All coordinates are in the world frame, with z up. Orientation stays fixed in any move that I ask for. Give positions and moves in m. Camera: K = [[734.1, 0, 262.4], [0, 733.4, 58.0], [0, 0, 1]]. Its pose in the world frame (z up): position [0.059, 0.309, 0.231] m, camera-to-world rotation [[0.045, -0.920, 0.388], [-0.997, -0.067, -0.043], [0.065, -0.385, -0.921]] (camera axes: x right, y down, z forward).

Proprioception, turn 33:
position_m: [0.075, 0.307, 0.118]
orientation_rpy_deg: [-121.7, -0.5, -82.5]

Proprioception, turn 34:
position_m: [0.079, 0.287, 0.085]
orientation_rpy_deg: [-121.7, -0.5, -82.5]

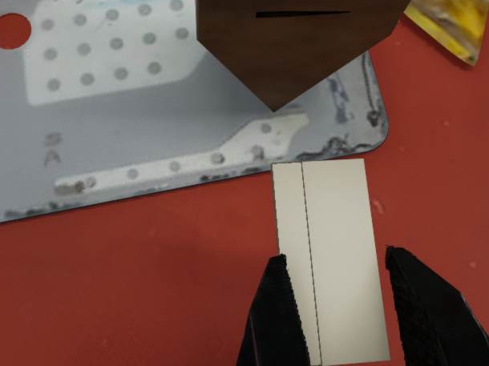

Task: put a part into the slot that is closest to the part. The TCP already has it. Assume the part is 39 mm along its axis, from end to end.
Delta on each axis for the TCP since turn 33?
[0.004, -0.020, -0.033]

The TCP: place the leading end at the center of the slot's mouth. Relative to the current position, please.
[0.033, 0.004, 0.002]

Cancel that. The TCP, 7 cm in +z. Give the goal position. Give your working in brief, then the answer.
Now at [0.079, 0.287, 0.085]
Move by [0.000, 0.000, 0.070]
x: 0.079 + 0.000 = 0.079
y: 0.287 + 0.000 = 0.287
z: 0.085 + 0.070 = 0.155
Answer: [0.079, 0.287, 0.155]
